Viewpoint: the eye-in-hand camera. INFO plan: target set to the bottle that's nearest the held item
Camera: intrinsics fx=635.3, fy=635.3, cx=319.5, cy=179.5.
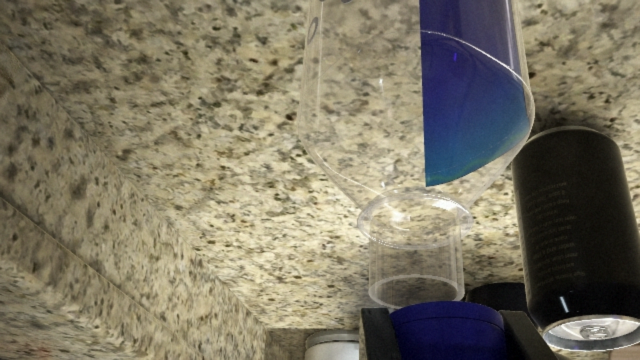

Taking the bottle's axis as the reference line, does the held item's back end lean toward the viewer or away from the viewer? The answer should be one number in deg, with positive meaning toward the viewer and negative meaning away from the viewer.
0

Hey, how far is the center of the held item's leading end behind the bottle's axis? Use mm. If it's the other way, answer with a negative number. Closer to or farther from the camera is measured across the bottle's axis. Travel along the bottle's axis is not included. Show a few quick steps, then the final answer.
Leading end at (442, 322), bottle at (416, 293)
Gap along the axis ≈ 8.5 mm
Pushed straight on, it lands at (440, 290)
Its miss has a component of 2.6 px toward the viewer
Scale that way ≈ 1.44 px/mm
Offset = 2.6 / 1.44 = 1.8 mm
So: -1.8

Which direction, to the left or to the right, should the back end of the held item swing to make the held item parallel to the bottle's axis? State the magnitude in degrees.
2 degrees left
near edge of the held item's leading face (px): (442, 300)
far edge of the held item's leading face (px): (441, 340)
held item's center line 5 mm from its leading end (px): (443, 341)
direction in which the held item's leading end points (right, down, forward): [0.03, -0.85, 0.53]
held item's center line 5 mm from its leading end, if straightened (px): (442, 341)
